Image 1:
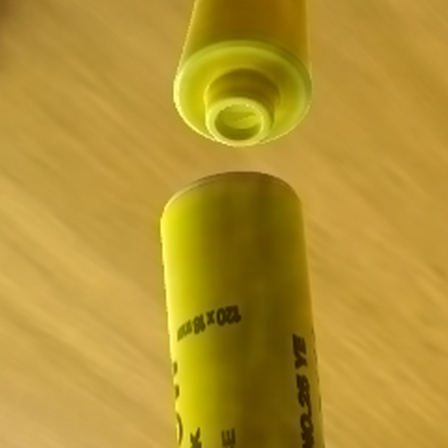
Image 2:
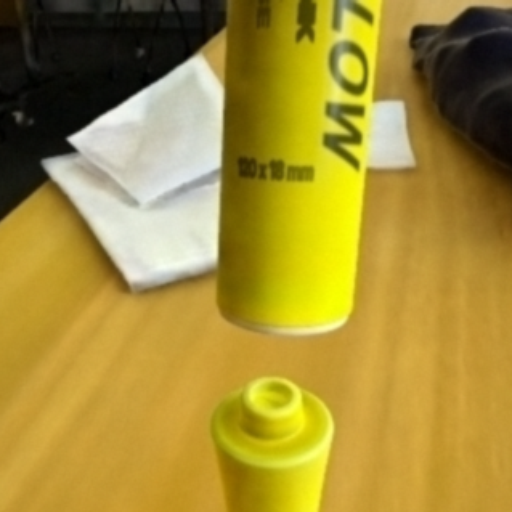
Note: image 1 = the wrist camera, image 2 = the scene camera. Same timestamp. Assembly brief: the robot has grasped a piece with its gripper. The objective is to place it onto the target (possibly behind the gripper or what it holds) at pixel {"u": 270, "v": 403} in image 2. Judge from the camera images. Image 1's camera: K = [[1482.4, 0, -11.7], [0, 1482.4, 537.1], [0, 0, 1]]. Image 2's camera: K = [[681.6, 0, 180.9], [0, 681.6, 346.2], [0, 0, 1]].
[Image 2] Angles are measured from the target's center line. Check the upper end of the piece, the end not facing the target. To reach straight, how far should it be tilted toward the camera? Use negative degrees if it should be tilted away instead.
14°

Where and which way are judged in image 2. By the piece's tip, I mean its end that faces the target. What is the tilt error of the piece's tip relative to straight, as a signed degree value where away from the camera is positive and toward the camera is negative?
-14°

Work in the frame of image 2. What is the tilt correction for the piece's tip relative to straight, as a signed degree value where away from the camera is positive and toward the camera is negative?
+14°

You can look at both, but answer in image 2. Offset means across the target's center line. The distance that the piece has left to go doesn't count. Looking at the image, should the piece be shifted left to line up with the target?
Yes

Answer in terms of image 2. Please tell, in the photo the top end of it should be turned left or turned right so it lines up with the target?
left

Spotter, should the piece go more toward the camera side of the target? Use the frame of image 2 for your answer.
Yes

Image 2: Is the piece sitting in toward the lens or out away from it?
out

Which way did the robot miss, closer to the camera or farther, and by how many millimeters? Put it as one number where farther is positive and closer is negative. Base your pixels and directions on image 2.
+1.1 mm
